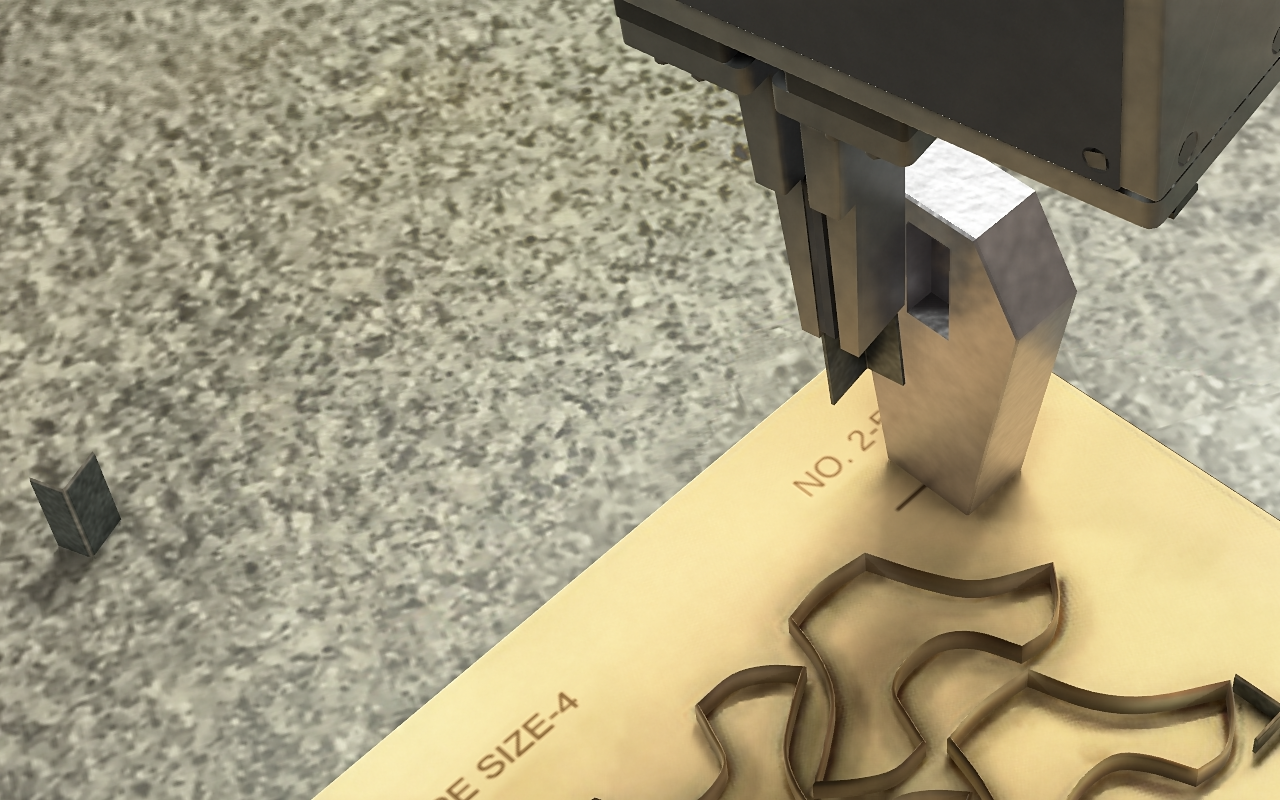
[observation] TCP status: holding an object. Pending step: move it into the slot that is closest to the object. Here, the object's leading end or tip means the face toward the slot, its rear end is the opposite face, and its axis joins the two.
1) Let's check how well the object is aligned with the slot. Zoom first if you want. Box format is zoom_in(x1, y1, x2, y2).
zoom_in(750, 160, 1060, 470)
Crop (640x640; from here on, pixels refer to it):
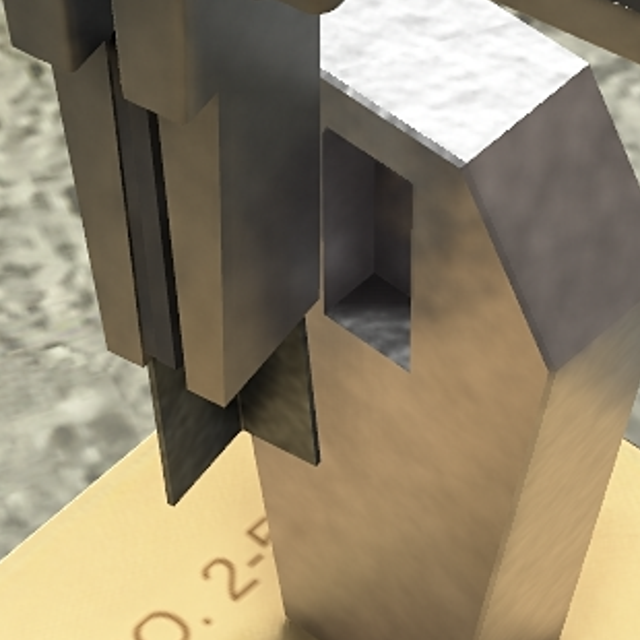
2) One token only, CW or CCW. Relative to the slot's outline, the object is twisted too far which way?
CCW
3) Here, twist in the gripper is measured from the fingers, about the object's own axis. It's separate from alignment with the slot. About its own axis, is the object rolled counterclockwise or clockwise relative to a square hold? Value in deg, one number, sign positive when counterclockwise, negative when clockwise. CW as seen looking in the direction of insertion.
1
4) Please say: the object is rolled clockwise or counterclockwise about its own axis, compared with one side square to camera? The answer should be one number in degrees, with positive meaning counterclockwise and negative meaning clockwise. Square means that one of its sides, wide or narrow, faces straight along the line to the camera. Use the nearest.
29
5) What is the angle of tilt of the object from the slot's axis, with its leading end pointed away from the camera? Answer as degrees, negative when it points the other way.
2
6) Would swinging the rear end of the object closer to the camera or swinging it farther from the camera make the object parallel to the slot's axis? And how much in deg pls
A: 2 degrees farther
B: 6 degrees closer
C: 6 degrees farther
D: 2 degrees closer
A
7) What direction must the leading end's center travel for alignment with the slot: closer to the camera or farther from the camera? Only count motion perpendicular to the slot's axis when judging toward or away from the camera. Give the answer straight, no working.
closer
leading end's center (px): [270, 357]
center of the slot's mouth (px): [366, 250]
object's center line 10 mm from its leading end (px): [208, 428]
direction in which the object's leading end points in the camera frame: [0.62, -0.66, 0.42]
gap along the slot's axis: 11.5 mm
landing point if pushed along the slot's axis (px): [354, 289]
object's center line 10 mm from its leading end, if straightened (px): [196, 418]
